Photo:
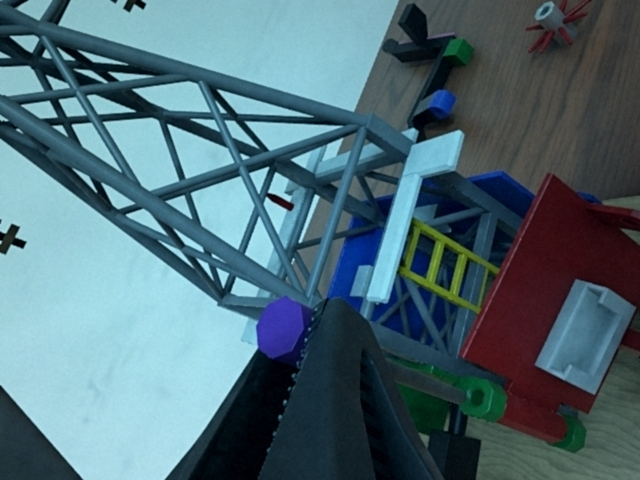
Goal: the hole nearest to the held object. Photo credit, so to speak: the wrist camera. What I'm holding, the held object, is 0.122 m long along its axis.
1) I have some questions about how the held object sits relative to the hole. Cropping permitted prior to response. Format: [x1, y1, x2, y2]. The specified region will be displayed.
[420, 340, 520, 440]
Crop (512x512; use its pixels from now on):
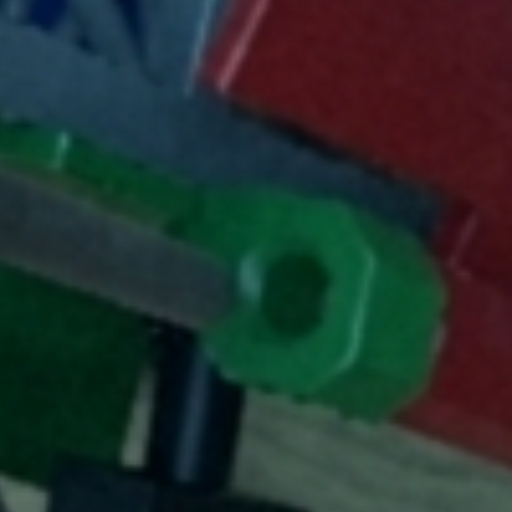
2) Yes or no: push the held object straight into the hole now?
No. Tilt the held object's back end 19° away from the camera, pivoting on its leading end. Move the held object 2.5 mm up in the image and 1.8 mm toward the camera. Then guide it straight in.
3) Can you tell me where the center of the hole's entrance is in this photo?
(282,290)
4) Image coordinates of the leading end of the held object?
(226,301)
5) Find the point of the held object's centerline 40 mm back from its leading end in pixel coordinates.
(13,218)
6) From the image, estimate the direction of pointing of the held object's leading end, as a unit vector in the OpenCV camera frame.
[0.58, 0.37, 0.72]
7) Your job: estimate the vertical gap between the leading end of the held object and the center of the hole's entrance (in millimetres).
3.9 mm
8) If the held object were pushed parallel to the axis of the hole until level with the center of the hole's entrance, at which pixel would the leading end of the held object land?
(256,313)
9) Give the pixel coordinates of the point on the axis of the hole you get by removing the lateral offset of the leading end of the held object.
(252,277)
